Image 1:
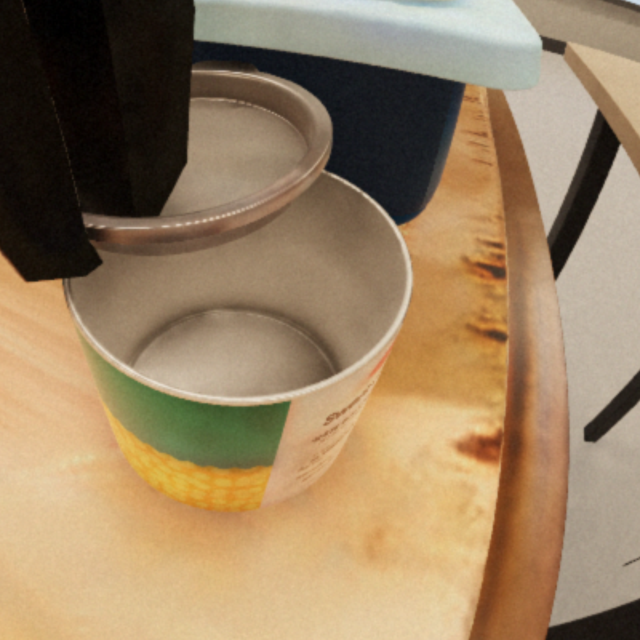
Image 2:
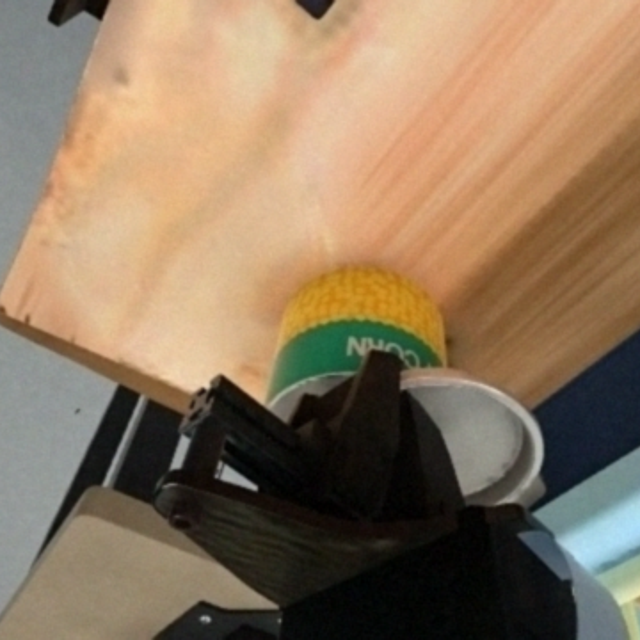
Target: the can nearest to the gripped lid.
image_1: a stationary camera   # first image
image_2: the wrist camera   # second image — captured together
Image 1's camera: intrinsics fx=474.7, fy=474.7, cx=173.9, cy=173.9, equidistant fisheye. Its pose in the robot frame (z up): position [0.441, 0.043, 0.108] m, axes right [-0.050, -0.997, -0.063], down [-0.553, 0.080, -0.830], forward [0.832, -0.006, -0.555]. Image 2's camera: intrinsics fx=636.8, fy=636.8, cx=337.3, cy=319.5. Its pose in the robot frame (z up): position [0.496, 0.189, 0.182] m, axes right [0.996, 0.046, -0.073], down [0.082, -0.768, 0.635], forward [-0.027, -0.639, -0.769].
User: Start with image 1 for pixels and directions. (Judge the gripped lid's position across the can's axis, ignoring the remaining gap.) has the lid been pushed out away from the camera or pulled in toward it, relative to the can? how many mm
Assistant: pushed out away from the camera, 21.2 mm
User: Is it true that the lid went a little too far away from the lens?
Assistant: Yes
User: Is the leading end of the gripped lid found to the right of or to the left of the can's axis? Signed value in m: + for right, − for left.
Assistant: -0.0114
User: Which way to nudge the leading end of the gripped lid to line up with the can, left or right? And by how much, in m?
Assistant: 0.0114 m right
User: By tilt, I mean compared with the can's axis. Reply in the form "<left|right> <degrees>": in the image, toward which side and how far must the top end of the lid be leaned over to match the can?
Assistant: right 3.7
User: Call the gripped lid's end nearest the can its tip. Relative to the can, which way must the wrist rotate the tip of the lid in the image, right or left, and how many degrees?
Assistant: Left, 3.7 degrees
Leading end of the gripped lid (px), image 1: [174, 163]
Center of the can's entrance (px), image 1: [238, 246]
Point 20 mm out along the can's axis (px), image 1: [240, 143]
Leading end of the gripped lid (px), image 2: [430, 436]
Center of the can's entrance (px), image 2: [354, 442]
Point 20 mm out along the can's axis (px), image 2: [350, 496]
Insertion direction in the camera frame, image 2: [0.07, -0.64, 0.77]
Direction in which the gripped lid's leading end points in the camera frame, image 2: [0.06, -0.59, 0.81]
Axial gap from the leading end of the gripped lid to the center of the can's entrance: 0.0034 m
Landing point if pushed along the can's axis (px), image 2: [429, 428]
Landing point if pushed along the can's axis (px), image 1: [175, 177]
